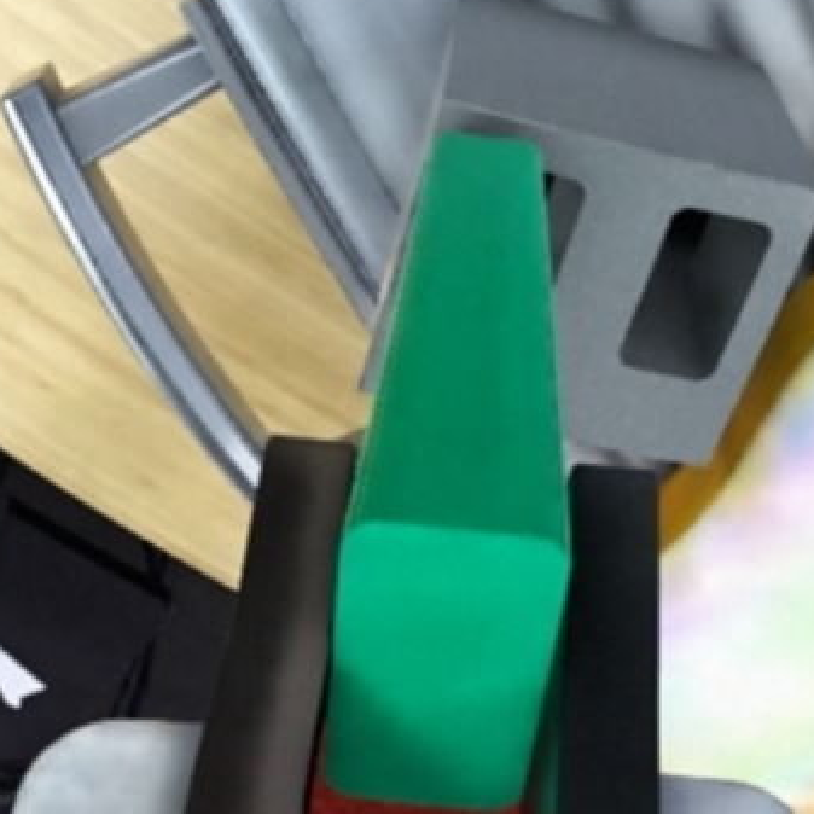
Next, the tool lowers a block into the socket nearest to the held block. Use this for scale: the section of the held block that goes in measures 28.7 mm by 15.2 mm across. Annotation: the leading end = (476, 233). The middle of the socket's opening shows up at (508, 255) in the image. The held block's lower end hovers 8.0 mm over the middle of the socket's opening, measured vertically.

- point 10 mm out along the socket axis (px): (507, 290)
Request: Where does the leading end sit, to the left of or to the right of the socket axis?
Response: left
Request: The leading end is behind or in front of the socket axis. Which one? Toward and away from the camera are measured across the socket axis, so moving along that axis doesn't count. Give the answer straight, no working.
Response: in front
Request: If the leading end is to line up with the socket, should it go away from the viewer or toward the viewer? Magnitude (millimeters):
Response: away, 7.9 mm
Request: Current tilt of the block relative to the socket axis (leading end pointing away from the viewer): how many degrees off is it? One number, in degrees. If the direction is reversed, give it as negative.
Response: 7.2
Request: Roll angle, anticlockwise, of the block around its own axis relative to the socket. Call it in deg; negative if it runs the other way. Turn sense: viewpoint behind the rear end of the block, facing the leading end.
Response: 9.4
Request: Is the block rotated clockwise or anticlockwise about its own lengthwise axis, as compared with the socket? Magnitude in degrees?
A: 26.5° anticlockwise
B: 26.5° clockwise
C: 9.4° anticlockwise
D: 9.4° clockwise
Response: C
